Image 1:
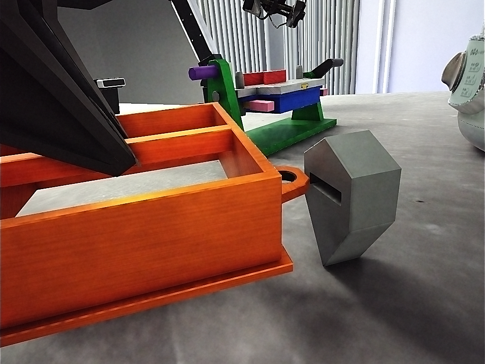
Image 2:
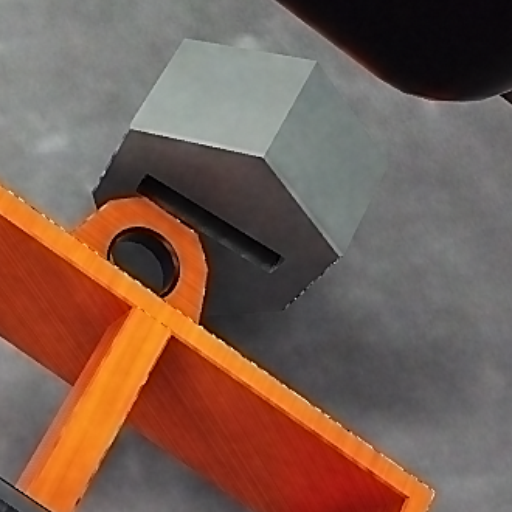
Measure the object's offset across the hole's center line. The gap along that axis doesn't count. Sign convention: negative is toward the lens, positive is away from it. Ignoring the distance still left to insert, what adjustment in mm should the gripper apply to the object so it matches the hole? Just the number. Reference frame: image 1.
-5
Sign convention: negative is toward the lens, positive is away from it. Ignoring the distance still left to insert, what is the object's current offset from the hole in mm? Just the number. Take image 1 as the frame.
5
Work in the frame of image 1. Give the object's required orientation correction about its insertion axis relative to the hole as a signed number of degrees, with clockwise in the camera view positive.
-7°
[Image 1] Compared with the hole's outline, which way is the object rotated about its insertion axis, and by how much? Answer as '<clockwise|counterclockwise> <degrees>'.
clockwise 7
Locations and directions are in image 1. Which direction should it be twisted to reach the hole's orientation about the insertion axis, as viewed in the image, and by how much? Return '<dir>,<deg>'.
counterclockwise,7
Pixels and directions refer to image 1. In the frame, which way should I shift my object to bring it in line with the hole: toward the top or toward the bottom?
bottom
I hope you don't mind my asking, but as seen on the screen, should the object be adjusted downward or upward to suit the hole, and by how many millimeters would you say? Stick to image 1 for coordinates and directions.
Downward, 7 mm
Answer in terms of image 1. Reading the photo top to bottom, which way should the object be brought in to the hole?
Toward the bottom
